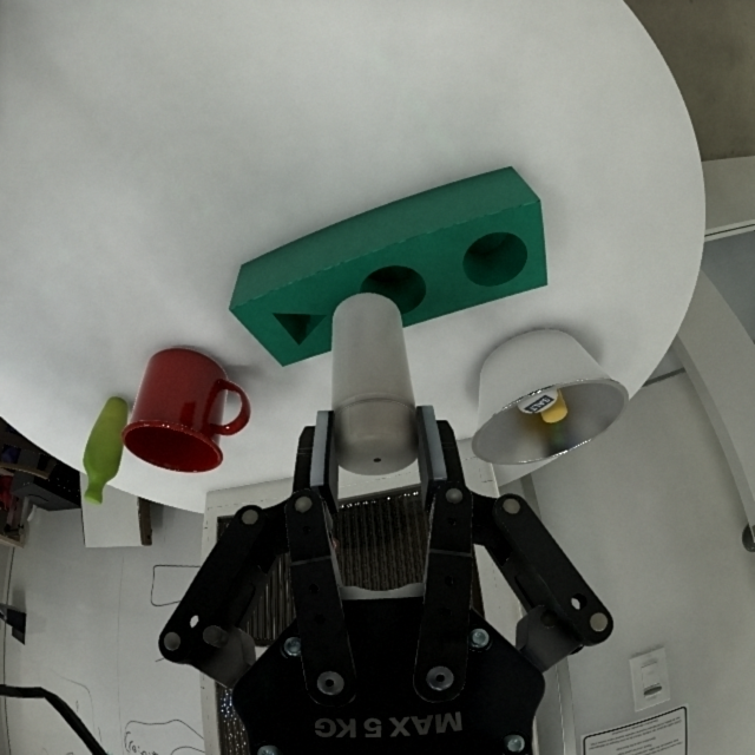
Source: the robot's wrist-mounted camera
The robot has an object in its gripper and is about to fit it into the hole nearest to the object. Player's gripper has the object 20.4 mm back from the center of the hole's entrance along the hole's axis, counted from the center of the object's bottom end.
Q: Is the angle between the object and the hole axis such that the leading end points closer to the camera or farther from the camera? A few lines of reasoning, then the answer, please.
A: Leading end at (366, 317)
50 mm back along its center line: (371, 389)
If it were straight, that would be at (372, 393)
The difference has a component of 4.3 px closer to the camera
At about 1.22 px/mm, that's 4.3 / 1.22 = 3.5 mm
Its tail end leans asin(3.5 / 50) = 4° that way, so its leading end points farther from the camera
So: Farther

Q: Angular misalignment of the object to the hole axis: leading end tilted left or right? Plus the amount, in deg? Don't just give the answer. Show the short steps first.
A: Leading end at (366, 317)
50 mm back along its center line: (371, 389)
If it were straight, that would be at (372, 393)
The difference has a component of 0.3 px left
At about 2.17 px/mm, that's 0.3 / 2.17 = 0.1 mm
Its tail end leans asin(0.1 / 50) = 0° that way
So: 0 deg

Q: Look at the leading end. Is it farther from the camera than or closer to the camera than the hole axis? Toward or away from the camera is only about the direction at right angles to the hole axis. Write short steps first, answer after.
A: Leading end at (366, 317), hole at (393, 292)
Gap along the axis ≈ 20.4 mm
Pushed straight in, it lands at (364, 293)
Its miss has a component of 2.3 px closer to the camera
Scale that way ≈ 1.28 px/mm
Offset = 2.3 / 1.28 = 1.8 mm
So: Closer
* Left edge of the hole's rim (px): (359, 296)
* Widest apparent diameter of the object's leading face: 66 px
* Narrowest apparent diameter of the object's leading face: 50 px
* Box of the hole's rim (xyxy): [359, 265, 426, 316]
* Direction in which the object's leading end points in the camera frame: [-0.06, -0.76, 0.65]
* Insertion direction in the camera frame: [-0.07, -0.80, 0.59]
